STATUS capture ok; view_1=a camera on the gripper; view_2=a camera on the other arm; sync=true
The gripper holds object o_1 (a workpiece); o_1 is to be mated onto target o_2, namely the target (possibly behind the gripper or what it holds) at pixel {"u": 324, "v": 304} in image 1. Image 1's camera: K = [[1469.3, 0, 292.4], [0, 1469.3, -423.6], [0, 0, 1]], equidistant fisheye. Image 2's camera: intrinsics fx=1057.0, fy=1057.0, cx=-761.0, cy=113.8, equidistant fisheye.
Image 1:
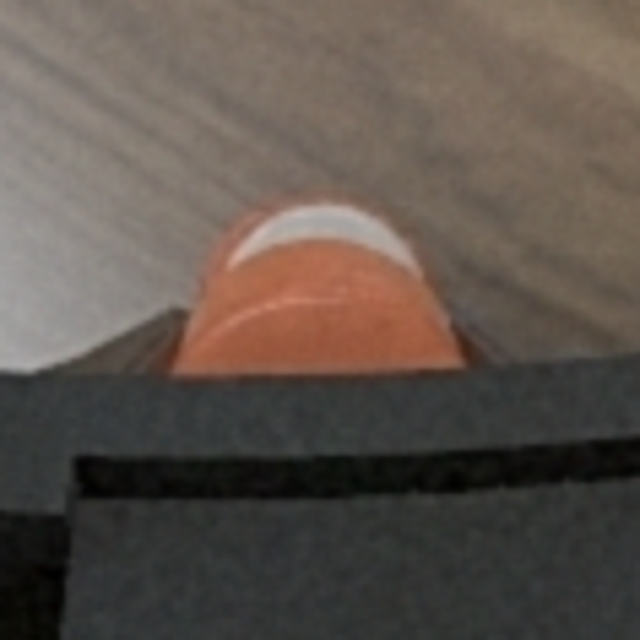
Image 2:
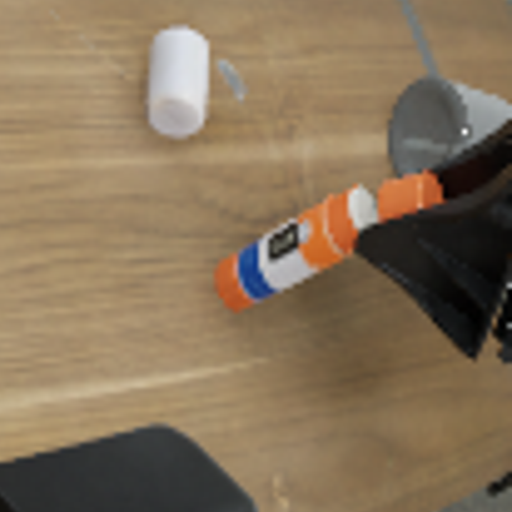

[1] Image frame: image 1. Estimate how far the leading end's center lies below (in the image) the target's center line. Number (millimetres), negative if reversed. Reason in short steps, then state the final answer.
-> Leading end at (318, 366), target at (324, 304)
Gap along the axis ≈ 12.0 mm
Pushed straight on, it lands at (311, 364)
Its miss has a component of 59.9 px toward the bottom of the picture
Scale that way ≈ 8.88 px/mm
Offset = 59.9 / 8.88 = 6.7 mm
Final answer: +6.7

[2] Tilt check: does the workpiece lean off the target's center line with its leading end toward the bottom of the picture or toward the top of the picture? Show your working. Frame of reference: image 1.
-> Leading end at (318, 366)
10 mm back along its center line: (319, 391)
If it were straight, that would be at (325, 368)
The difference has a component of 23.0 px toward the bottom of the picture
At about 10.23 px/mm, that's 23.0 / 10.23 = 2.2 mm
Its back end leans asin(2.2 / 10) = 13° that way, so its leading end points toward the top of the picture
Final answer: up

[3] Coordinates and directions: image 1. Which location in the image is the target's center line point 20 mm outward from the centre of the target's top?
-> (338, 299)

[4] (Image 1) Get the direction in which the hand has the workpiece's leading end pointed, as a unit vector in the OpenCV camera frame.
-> [0.02, 0.29, 0.96]

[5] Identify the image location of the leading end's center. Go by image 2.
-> (391, 214)

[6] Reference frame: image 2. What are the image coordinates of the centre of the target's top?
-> (366, 210)

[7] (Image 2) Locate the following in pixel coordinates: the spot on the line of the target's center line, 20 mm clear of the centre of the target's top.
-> (397, 192)

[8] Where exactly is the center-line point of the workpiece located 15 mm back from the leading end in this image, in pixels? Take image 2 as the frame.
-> (417, 207)

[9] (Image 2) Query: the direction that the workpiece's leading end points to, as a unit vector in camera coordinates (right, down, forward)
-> [0.01, 0.23, 0.97]

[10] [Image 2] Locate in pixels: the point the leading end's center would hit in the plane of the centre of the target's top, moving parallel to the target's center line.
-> (372, 224)
